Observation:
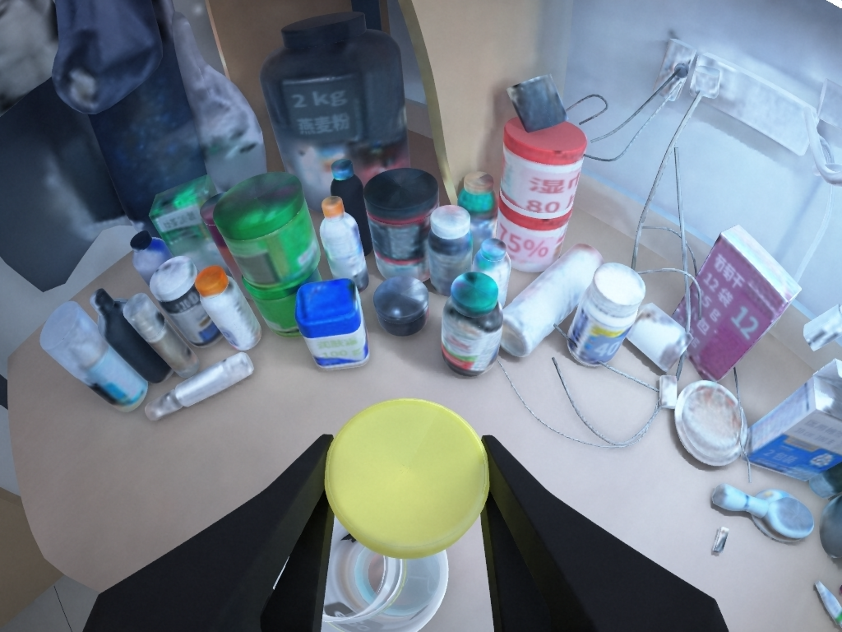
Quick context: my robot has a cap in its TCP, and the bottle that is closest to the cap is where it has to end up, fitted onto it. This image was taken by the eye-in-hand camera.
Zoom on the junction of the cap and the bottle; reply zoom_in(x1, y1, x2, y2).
zoom_in(120, 182, 570, 632)
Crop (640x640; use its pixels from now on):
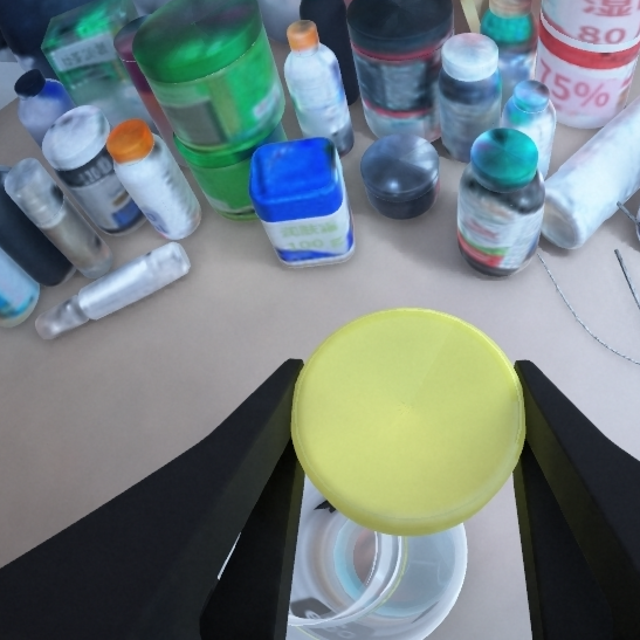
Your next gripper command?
Swing the cap's rear end 4.9° to the left, pivoting on its leading end. Shift the cap 23.7 mm to the left and 22.2 mm toward the bottom of the picture. Then guide it straight on.
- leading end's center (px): (408, 435)
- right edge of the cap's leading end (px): (512, 434)
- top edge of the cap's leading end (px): (409, 341)
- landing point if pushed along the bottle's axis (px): (410, 439)
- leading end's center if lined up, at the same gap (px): (285, 537)
